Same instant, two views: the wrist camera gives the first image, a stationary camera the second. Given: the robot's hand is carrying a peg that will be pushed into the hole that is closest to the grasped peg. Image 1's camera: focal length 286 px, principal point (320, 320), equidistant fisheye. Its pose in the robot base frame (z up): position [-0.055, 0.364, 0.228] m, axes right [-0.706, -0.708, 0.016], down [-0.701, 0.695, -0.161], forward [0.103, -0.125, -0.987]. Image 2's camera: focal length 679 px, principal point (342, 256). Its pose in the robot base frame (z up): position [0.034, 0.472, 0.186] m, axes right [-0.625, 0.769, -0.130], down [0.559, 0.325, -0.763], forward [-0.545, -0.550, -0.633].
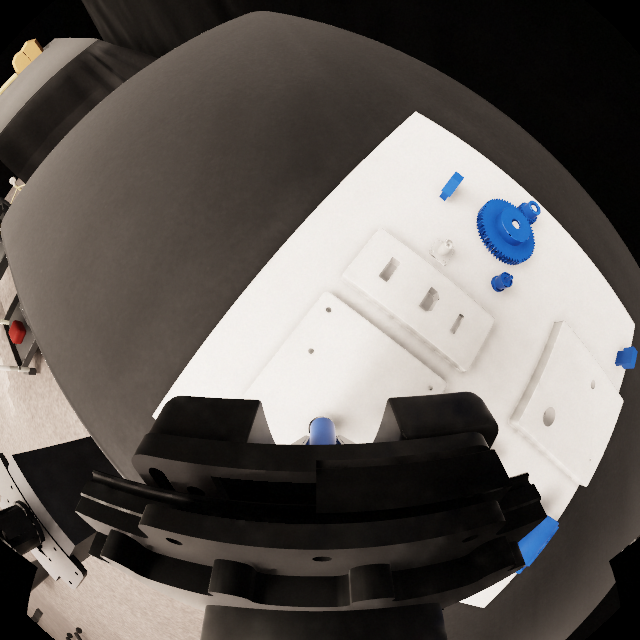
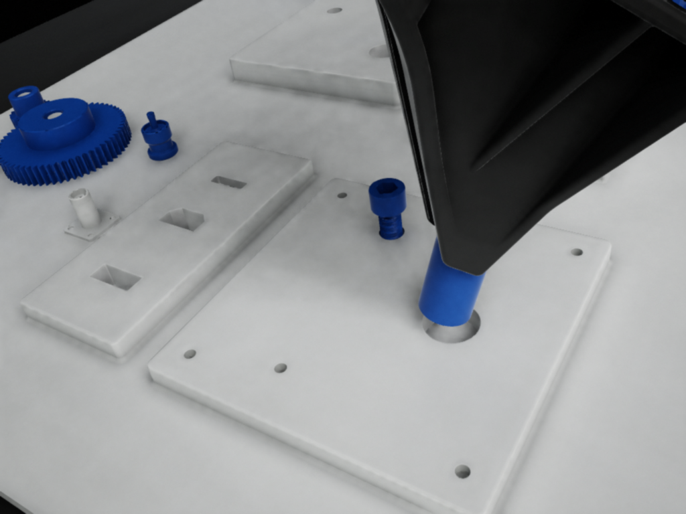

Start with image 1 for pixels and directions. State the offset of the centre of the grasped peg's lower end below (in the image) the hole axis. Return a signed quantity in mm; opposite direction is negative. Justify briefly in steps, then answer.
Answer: Leading end at (322, 427), hole at (321, 428)
Gap along the axis ≈ 5.4 mm
Pushed straight in, it lands at (322, 426)
Its miss has a component of 2.5 px up in the image
Scale that way ≈ 1.43 px/mm
Offset = 2.5 / 1.43 = 1.7 mm
Answer: -1.7
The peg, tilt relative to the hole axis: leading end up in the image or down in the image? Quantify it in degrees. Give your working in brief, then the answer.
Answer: Leading end at (322, 427)
20 mm back along its center line: (322, 443)
If it were straight, that would be at (323, 435)
The difference has a component of 8.4 px down in the image
At about 1.62 px/mm, that's 8.4 / 1.62 = 5.2 mm
Its back end leans asin(5.2 / 20) = 15° that way, so its leading end points up in the image
Answer: Up, 15 degrees
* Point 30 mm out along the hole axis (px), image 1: (322, 439)
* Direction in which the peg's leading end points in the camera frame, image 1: [0.00, -0.10, 0.99]
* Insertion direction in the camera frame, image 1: [-0.02, 0.16, 0.99]
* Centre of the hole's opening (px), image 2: (451, 321)
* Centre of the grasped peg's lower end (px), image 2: (444, 308)
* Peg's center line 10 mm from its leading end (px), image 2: (452, 283)
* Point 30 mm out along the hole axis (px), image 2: (448, 244)
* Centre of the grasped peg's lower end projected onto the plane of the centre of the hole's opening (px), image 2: (445, 321)
